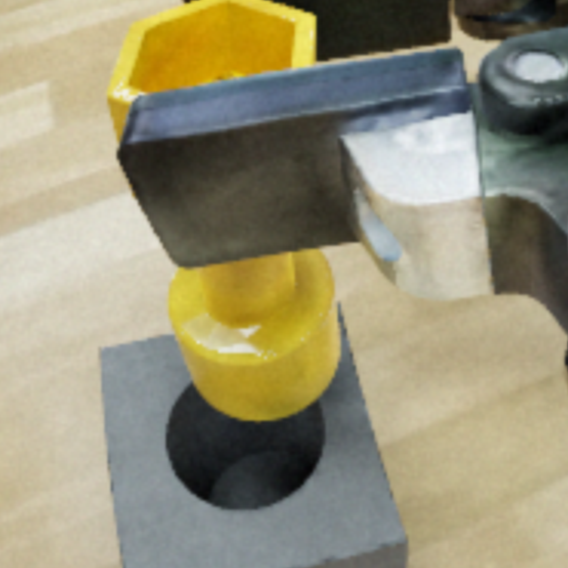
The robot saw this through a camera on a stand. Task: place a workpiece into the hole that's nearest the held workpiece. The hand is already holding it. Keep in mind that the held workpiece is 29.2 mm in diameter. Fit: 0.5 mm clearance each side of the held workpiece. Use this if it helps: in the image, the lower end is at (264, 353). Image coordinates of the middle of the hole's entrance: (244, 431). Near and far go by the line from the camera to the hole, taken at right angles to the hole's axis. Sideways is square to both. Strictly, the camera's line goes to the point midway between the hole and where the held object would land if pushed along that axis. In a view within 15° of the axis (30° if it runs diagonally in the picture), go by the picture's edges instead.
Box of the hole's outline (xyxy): [166, 358, 325, 510]
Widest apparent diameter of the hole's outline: 161 px
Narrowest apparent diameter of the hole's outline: 149 px
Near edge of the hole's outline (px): (264, 507)
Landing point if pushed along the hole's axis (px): (266, 364)

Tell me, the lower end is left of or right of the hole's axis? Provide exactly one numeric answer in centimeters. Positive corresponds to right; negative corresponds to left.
0.7

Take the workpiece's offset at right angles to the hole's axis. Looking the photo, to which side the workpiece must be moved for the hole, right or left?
Left
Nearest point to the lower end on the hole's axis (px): (241, 421)
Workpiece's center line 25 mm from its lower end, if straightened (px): (249, 266)

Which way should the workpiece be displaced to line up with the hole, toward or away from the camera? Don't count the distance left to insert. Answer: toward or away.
toward

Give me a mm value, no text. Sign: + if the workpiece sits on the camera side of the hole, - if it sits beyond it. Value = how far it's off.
-12

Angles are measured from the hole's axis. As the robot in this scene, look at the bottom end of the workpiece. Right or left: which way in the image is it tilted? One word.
right
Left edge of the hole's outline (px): (166, 452)
